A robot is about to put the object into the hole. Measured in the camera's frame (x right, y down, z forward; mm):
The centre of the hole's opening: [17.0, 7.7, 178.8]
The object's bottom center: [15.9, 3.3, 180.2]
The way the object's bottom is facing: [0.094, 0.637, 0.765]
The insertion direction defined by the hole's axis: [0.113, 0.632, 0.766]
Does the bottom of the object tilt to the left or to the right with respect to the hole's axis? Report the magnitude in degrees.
1° left
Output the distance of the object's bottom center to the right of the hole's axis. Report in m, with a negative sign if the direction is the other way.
-0.0010
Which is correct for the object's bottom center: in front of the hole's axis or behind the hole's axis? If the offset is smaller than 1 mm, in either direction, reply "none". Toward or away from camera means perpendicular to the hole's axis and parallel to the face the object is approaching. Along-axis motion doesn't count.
behind
